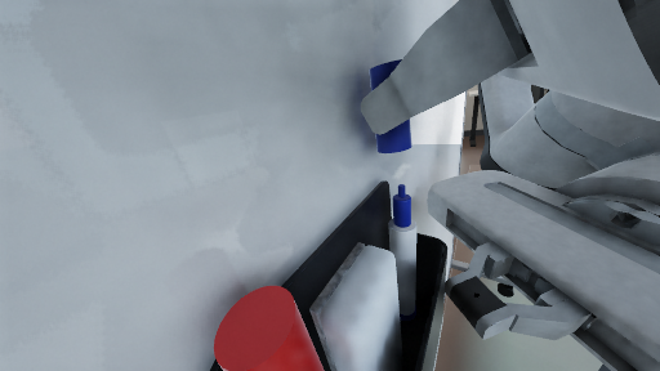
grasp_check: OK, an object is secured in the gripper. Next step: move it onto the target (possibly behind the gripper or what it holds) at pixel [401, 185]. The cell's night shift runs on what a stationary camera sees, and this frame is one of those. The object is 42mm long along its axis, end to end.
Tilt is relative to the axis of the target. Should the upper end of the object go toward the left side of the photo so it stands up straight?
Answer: No

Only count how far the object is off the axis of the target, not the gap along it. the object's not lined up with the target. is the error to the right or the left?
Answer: to the left

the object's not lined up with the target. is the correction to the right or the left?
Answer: to the right

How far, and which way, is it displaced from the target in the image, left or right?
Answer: 3.2 mm left
